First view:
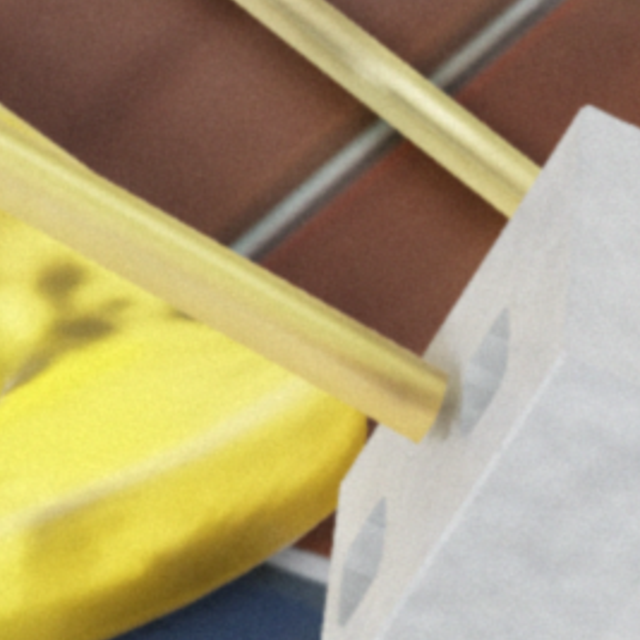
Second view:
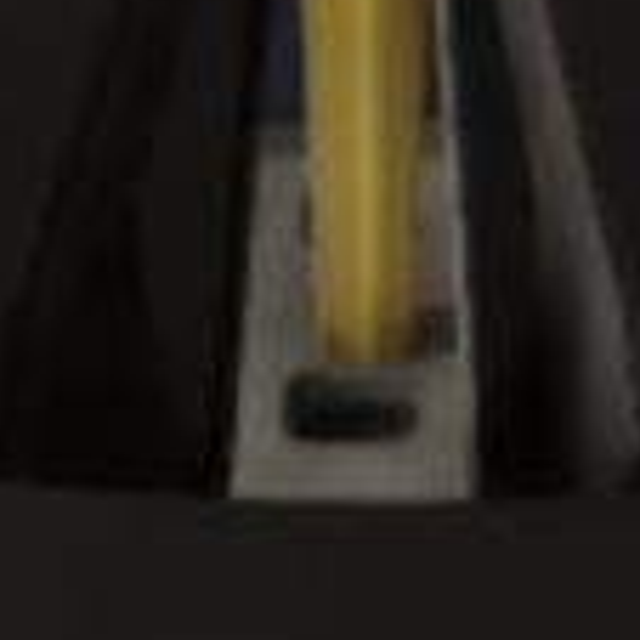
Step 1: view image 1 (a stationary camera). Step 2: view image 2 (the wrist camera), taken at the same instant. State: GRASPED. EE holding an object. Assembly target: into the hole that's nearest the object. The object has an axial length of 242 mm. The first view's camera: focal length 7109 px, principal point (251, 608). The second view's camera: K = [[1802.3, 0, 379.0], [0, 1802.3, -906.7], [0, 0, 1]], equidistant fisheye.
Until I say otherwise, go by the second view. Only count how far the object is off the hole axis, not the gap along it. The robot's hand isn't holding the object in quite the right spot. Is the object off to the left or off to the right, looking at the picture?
It's off to the right.

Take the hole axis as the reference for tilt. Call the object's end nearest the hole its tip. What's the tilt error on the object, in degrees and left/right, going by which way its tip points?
5.5° left

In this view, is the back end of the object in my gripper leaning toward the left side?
No

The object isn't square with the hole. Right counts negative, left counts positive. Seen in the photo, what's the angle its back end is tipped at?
-5.5°

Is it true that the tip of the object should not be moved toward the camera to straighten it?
No

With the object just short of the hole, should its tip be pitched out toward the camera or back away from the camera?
Out toward the camera

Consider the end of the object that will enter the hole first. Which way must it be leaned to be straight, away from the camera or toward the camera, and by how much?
Toward the camera, 3.3°

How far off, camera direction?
6.5 mm too far from the camera.

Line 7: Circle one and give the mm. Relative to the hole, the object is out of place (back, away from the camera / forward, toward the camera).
Back, away from the camera, 6.5 mm

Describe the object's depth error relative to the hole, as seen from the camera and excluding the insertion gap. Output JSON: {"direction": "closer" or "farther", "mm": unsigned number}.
{"direction": "farther", "mm": 6.5}
